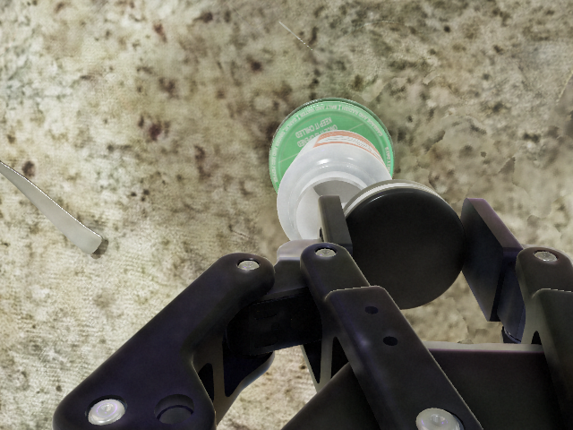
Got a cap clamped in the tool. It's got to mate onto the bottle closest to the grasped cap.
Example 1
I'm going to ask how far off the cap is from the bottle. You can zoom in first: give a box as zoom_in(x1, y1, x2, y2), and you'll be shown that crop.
zoom_in(250, 110, 550, 410)
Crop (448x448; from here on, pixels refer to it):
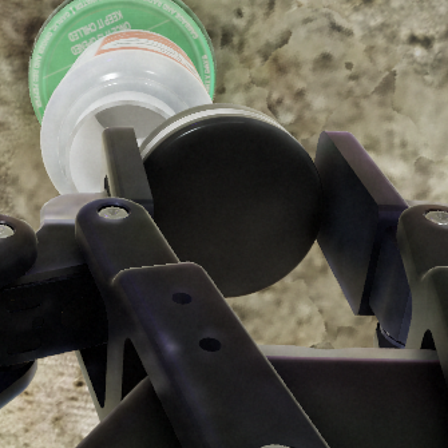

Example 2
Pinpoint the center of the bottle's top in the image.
(127, 162)

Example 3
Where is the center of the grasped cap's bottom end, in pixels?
(215, 189)

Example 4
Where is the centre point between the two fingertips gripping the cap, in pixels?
(219, 168)

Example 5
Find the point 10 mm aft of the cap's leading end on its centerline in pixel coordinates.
(223, 205)

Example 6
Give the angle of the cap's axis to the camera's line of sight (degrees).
22

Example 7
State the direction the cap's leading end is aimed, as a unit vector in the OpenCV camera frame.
[0.03, -0.29, 0.96]

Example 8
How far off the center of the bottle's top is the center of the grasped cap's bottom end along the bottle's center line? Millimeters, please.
Hard to tell when looking along the axis: about 5 to 25 mm. A look from the side would settle it.

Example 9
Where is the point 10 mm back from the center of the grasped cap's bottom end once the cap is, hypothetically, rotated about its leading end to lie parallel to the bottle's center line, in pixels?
(219, 203)

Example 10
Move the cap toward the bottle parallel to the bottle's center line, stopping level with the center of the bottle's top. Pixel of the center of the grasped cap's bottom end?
(207, 166)

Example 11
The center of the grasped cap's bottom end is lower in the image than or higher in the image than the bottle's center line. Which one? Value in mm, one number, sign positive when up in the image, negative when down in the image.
-1

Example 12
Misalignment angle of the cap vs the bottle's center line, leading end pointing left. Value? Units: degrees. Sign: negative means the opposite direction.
+5

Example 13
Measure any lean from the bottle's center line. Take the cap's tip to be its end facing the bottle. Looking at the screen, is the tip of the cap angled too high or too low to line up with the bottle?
Too high

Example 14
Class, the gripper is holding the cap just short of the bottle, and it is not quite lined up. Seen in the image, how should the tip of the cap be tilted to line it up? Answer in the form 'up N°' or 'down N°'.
down 3°

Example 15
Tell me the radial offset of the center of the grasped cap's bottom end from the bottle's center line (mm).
20
